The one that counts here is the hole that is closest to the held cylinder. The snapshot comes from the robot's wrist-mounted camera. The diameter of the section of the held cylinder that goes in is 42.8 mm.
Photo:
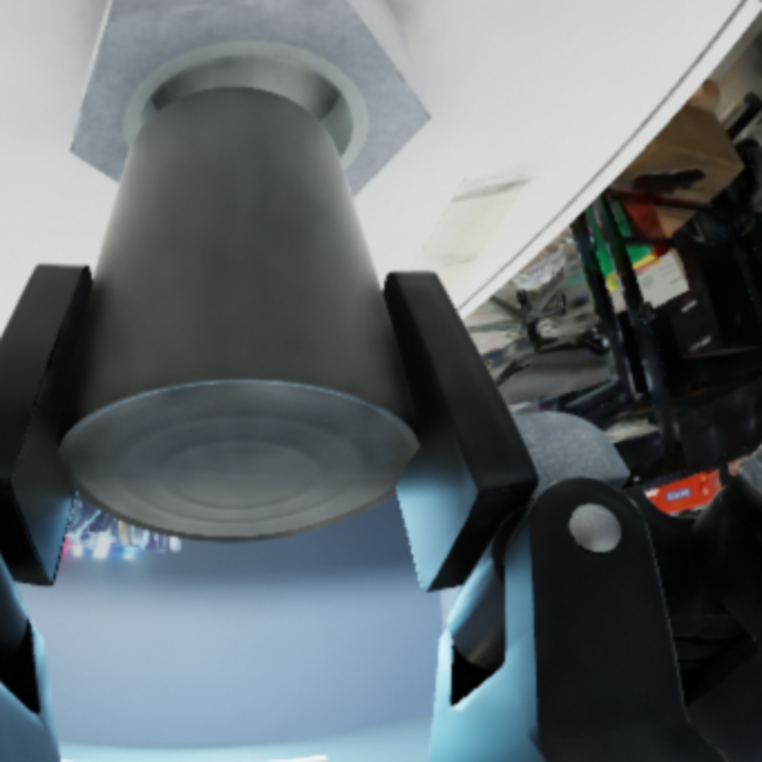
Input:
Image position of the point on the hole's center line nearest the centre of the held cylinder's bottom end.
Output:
[247, 179]

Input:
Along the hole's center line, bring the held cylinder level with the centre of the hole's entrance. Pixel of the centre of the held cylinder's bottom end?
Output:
[232, 138]

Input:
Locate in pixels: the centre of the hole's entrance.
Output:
[246, 135]

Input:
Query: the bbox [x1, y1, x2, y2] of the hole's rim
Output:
[139, 55, 353, 196]

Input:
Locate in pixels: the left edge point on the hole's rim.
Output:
[139, 138]

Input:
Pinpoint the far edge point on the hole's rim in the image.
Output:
[246, 196]

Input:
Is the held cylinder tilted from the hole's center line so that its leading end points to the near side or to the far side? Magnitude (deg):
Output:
19.1° to the far side

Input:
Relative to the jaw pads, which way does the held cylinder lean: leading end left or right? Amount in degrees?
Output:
0.7° left

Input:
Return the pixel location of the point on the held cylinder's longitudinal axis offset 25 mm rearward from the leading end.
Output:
[234, 271]

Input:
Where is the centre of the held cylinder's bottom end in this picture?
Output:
[232, 182]
